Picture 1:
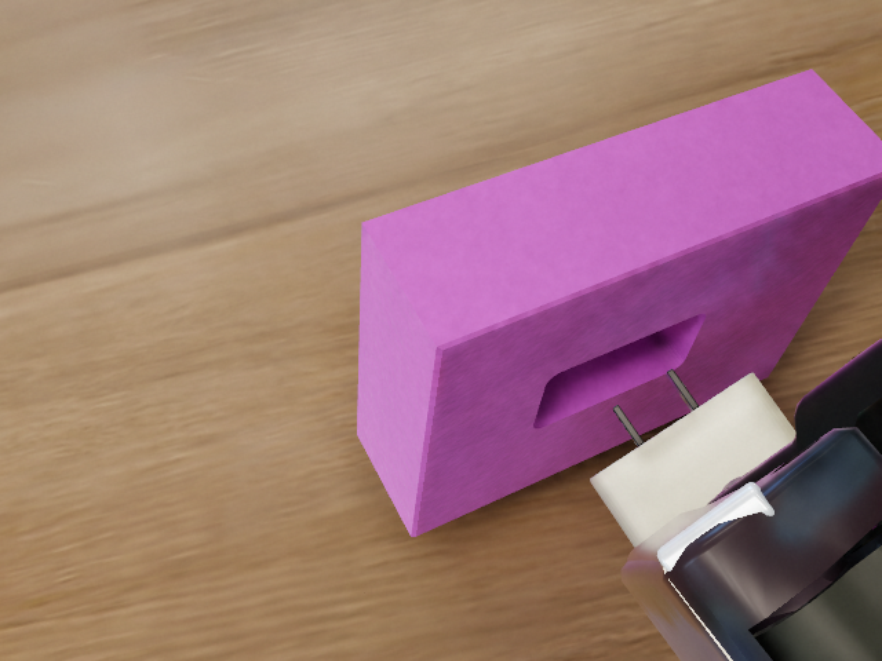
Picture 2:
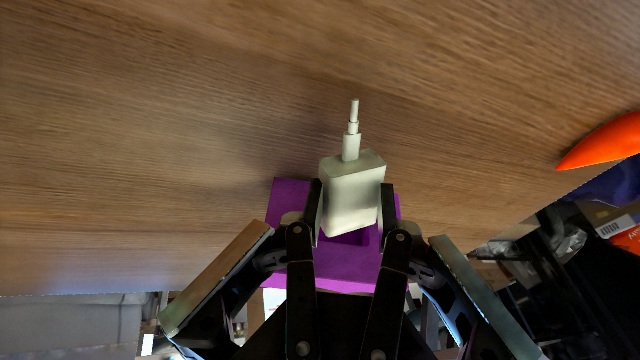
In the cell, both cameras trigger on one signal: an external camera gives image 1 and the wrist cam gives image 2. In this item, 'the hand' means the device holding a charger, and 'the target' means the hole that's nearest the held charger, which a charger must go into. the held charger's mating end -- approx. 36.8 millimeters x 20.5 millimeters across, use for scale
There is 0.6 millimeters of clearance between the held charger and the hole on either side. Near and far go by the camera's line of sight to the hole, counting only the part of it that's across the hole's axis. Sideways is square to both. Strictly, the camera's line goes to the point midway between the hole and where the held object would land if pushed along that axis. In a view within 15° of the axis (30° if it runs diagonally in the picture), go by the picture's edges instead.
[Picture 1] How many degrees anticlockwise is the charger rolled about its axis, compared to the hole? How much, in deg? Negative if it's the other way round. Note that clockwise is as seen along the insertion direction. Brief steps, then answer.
Across its leading end, its midline runs from [612, 408] to [671, 369]
Matched to the hole, that would run from [614, 405] to [668, 372]
So it's rolled about 26° anticlockwise
Answer: 26
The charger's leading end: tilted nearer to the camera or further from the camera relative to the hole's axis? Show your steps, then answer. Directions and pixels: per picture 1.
If it were straight, the charger would be seen about 71° from end-on
It's seen about 87° from end-on
Its back end leans 87 - 71 = 16° further from the camera, so its leading end points nearer to the camera
Answer: nearer
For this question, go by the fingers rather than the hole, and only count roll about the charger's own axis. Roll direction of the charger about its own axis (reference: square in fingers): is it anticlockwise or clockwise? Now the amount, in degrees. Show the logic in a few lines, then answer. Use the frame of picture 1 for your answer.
Across its leading end, its midline runs from [612, 408] to [671, 369]
Square in the fingers, that would run from [615, 405] to [667, 373]
So it's rolled about 30° anticlockwise
Answer: 30° anticlockwise
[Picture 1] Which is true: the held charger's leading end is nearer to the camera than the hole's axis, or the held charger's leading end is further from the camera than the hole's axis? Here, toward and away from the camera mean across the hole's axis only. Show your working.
Picture 1: leading end at [641, 389], hole at [619, 371]
Picture 2: leading end at [345, 229], hole at [343, 230]
Let g be the gap along the axis, d the offset away from picture 1's camera, and s the offset to the right in picture 1
s ≈ 1.7 mm
In picture 1 it looks 5.2 mm out along the axis: 0.93 g + 0.36 d = 5.2
In picture 2 it looks 1.1 mm across the axis (right is positive): -0.73 d - 0.69 s = 1.1
Solving: g = 6.8 mm, d = -3.1 mm
Answer: nearer
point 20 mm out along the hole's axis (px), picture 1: [674, 451]
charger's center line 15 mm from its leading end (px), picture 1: [686, 453]
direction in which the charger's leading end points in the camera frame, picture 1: [-0.54, -0.82, 0.21]
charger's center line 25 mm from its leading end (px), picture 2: [347, 202]
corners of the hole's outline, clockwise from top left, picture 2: [318, 213], [368, 220], [369, 247], [315, 240]
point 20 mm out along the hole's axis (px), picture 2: [349, 215]
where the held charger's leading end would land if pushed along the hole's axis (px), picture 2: [343, 234]
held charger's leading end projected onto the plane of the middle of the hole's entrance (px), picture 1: [623, 362]
